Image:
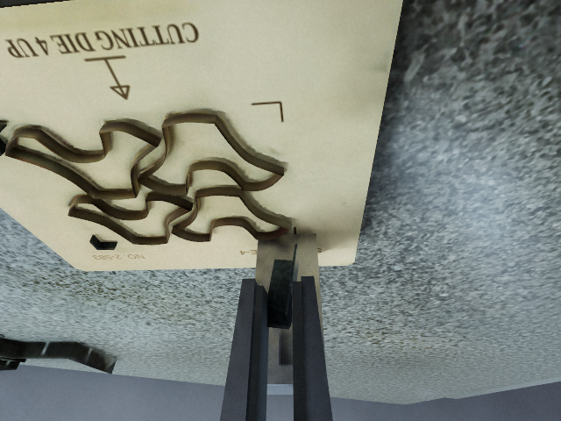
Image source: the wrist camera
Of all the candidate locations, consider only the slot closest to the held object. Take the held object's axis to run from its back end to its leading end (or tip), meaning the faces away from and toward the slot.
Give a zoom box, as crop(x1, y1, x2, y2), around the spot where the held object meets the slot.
crop(200, 200, 390, 390)
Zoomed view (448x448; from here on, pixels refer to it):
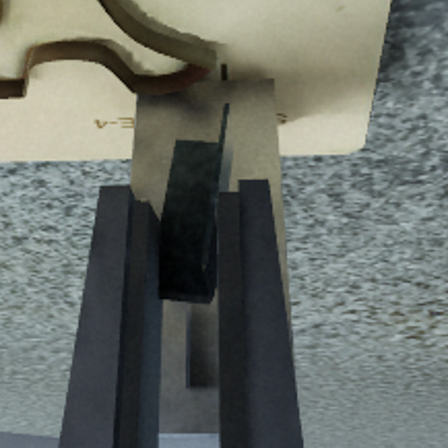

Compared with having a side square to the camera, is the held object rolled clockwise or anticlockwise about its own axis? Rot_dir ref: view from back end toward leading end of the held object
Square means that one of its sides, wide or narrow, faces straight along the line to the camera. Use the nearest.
Clockwise

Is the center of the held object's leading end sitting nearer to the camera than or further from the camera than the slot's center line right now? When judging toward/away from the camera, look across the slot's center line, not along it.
Nearer

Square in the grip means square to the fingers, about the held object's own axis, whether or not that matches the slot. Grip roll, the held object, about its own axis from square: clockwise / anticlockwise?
Clockwise

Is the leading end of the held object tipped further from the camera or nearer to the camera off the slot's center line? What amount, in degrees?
1° nearer

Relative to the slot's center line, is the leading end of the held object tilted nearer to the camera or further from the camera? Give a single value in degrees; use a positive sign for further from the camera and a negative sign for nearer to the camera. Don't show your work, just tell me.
-1

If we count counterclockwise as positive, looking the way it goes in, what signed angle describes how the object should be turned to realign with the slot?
8°
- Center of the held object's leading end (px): [194, 217]
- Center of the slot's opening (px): [217, 314]
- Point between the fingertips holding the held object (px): [189, 211]
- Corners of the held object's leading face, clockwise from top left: [176, 141], [235, 146], [214, 306], [147, 298]
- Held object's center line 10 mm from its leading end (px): [185, 184]
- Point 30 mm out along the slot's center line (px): [203, 258]
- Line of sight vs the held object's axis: 26°
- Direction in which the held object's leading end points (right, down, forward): [0.11, 0.64, 0.76]
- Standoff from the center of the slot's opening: 54.7 mm
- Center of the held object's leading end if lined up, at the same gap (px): [186, 194]
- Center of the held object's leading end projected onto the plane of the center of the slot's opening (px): [222, 332]
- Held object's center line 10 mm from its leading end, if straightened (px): [186, 185]
